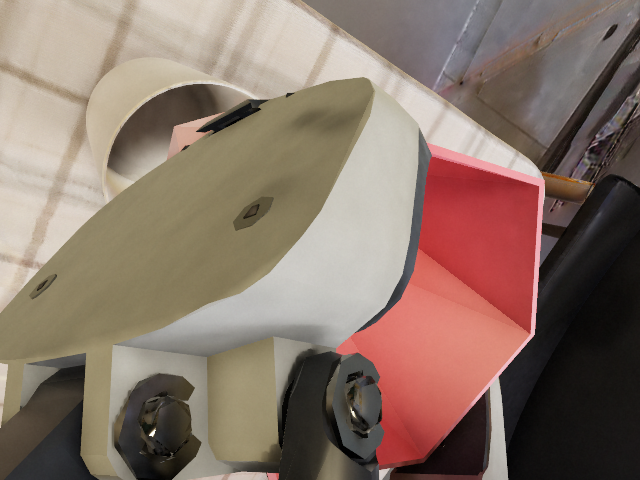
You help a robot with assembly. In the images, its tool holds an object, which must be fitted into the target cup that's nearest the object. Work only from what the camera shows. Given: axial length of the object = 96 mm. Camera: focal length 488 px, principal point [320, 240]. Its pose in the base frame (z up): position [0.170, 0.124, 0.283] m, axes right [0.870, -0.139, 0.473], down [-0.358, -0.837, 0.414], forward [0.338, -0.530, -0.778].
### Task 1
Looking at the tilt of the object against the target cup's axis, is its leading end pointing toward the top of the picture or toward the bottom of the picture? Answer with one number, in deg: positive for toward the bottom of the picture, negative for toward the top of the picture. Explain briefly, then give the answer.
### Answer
Leading end at [235, 183]
50 mm back along its center line: [299, 237]
If it were straight, that would be at [301, 247]
The difference has a component of 10.1 px toward the top of the picture
At about 3.44 px/mm, that's 10.1 / 3.44 = 2.9 mm
Its rear end leans asin(2.9 / 50) = 3° that way, so its leading end points toward the bottom of the picture
Answer: 3
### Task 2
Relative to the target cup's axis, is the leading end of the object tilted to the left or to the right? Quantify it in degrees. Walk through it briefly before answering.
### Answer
Leading end at [235, 183]
50 mm back along its center line: [299, 237]
If it were straight, that would be at [301, 247]
The difference has a component of 1.4 px to the left
At about 3.61 px/mm, that's 1.4 / 3.61 = 0.4 mm
Its rear end leans asin(0.4 / 50) = 0° that way
Answer: 0°
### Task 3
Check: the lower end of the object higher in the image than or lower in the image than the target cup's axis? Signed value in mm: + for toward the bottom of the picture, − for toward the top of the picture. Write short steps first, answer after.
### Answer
Leading end at [235, 183], target cup at [206, 179]
Gap along the axis ≈ 25.7 mm
Pushed straight in, it lands at [212, 161]
Its miss has a component of 16.1 px toward the top of the picture
Scale that way ≈ 2.51 px/mm
Offset = 16.1 / 2.51 = 6.4 mm
Answer: -6.4
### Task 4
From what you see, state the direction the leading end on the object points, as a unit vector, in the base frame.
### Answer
[0.00, -0.06, -1.00]
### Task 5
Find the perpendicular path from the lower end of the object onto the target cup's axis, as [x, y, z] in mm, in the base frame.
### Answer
[-4.2, -5.8, 0.0]
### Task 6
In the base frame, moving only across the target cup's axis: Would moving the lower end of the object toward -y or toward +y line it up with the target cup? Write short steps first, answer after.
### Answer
Move to the right ≈ -3.2 mm, along [0.99, -0.16, 0.00]
Move toward the bottom of the picture ≈ 6.4 mm, along [-0.16, -0.99, 0.00]
y: -3.2 × -0.16 + 6.4 × -0.99 = -5.8 mm
Answer: -y
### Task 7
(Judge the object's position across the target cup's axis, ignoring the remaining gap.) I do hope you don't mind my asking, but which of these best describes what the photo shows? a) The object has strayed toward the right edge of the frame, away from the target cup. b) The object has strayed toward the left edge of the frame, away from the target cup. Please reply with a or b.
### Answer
a
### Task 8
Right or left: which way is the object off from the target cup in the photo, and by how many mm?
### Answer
Right, 3.2 mm
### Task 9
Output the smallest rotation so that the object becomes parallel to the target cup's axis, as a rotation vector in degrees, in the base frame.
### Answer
[3, 0, 0]
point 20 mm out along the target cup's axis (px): [222, 197]
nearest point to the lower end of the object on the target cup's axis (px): [228, 203]
